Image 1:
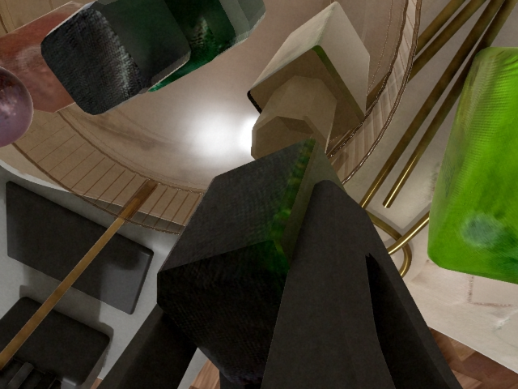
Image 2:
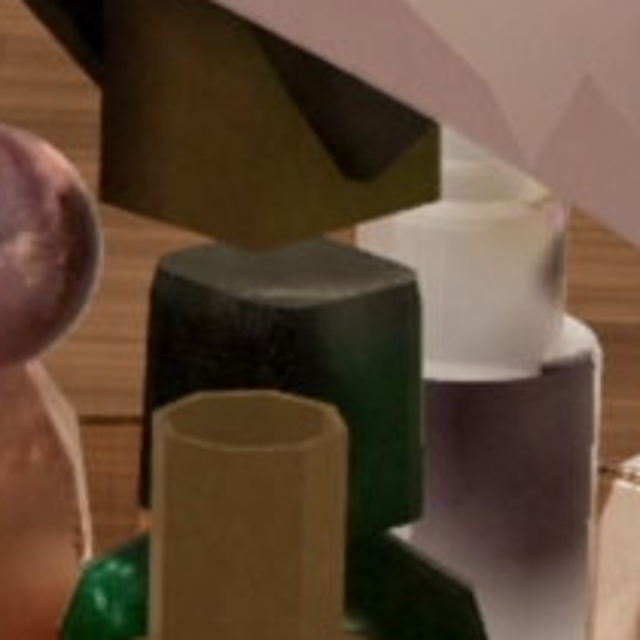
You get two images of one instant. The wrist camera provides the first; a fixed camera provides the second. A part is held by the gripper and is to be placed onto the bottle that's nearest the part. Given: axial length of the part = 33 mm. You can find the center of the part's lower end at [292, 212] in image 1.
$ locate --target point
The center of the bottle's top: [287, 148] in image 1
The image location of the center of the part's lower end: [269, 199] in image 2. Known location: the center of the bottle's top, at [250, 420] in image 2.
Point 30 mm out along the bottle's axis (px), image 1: [262, 208]
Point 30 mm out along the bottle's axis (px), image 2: [256, 177]
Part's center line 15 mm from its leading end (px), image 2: [271, 75]
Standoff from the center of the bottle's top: 29 mm
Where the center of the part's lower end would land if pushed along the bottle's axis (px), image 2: [263, 439]
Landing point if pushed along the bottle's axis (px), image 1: [311, 151]

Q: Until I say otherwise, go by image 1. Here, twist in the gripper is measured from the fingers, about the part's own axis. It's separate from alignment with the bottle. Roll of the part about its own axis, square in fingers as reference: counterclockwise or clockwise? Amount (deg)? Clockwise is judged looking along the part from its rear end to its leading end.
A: Clockwise, 7.7°

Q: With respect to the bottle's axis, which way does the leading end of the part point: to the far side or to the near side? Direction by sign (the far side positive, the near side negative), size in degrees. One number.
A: -0.6

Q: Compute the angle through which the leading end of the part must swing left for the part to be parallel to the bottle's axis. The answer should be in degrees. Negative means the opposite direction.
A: -0.6

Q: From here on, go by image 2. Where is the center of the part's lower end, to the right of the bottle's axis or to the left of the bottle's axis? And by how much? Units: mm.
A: Right, 2 mm
